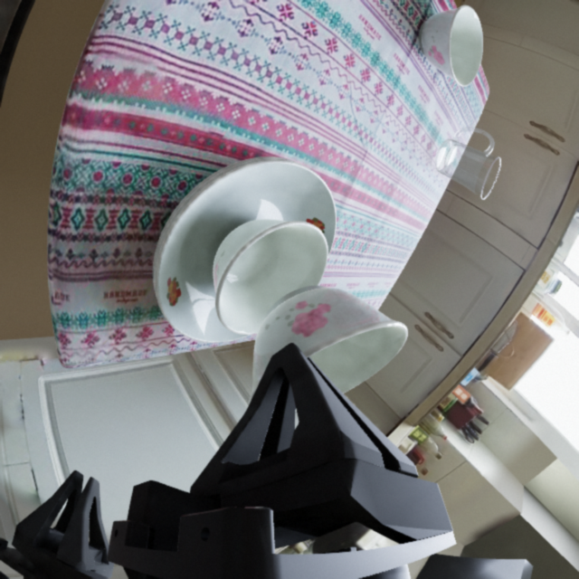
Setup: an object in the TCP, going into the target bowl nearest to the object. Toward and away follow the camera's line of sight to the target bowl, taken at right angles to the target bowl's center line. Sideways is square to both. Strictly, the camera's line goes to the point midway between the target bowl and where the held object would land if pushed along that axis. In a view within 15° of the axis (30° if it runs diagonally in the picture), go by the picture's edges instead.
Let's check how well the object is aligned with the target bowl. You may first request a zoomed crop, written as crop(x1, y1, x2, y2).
crop(120, 190, 370, 440)
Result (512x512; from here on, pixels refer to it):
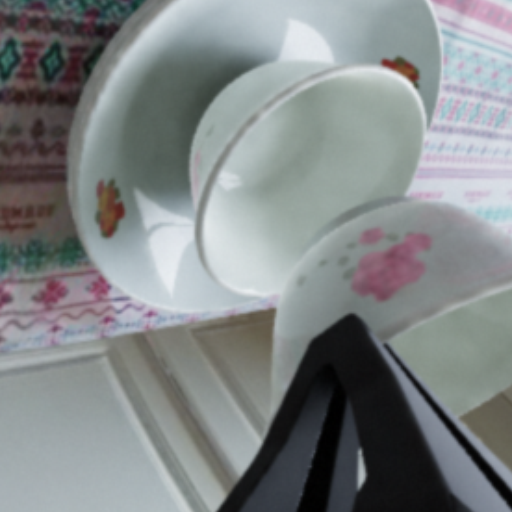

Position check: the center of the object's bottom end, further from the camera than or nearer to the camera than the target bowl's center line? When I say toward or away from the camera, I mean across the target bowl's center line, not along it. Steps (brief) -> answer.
Leading end at (368, 250), target bowl at (323, 192)
Gap along the axis ≈ 35.7 mm
Pushed straight in, it lands at (310, 191)
Its miss has a component of 10.0 px nearer to the camera
Scale that way ≈ 1.57 px/mm
Offset = 10.0 / 1.57 = 6.4 mm
So: Nearer

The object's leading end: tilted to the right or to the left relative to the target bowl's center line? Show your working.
Leading end at (368, 250)
50 mm back along its center line: (432, 374)
If it were straight, that would be at (468, 350)
The difference has a component of 42.5 px to the left
At about 3.27 px/mm, that's 42.5 / 3.27 = 13.0 mm
Its back end leans asin(13.0 / 50) = 15° that way, so its leading end points to the right
So: Right
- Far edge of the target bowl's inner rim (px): (369, 239)
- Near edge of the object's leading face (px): (336, 216)
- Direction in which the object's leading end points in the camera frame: [-0.37, -0.72, 0.58]
